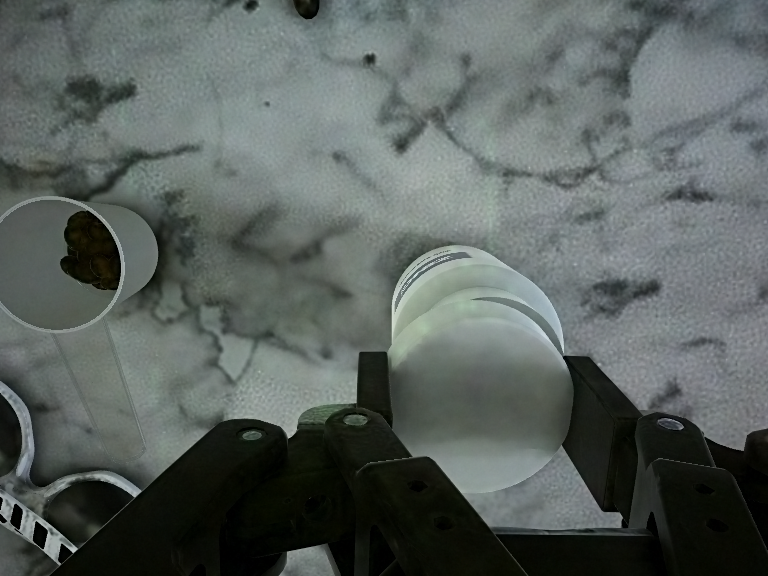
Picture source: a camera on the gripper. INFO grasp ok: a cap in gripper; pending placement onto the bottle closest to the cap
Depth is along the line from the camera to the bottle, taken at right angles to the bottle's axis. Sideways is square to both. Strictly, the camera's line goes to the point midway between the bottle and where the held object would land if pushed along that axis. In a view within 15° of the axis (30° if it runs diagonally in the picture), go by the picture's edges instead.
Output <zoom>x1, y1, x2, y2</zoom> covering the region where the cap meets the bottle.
<zoom>320, 210, 630, 520</zoom>
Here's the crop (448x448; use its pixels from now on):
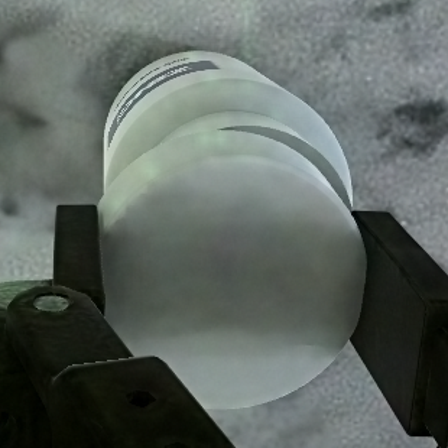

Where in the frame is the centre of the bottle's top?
(244, 233)

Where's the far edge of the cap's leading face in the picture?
(266, 359)

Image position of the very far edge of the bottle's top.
(289, 327)

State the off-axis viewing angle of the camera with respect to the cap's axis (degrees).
26

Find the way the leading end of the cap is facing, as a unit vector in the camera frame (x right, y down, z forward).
[-0.04, -0.28, 0.96]

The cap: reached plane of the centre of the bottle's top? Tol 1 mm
no

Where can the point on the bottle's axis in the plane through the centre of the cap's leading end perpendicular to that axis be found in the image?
(251, 245)

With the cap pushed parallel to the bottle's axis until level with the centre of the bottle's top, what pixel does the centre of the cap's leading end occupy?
(211, 241)

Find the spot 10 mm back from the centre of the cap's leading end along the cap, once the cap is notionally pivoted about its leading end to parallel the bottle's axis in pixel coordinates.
(223, 272)

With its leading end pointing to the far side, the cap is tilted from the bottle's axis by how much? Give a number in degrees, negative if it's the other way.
-8

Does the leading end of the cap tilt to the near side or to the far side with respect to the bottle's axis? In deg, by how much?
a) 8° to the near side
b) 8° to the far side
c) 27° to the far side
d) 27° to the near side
a

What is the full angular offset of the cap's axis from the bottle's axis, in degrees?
8
